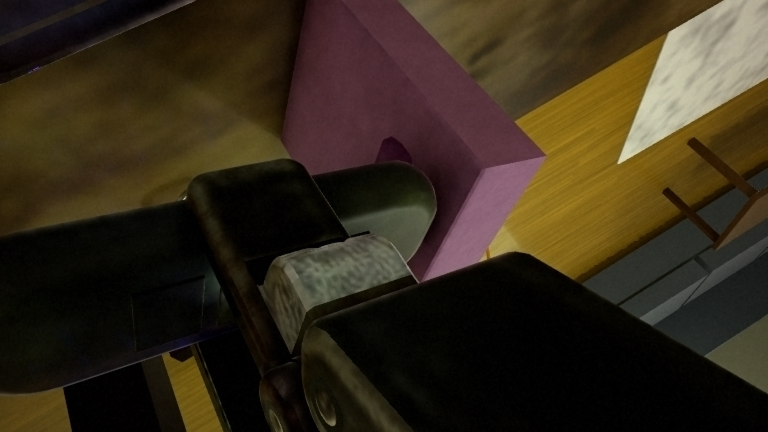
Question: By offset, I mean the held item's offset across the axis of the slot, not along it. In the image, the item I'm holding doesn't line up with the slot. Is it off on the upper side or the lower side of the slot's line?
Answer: lower
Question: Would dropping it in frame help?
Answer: No
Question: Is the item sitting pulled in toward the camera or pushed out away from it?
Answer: Pulled in toward the camera, 18.0 mm.
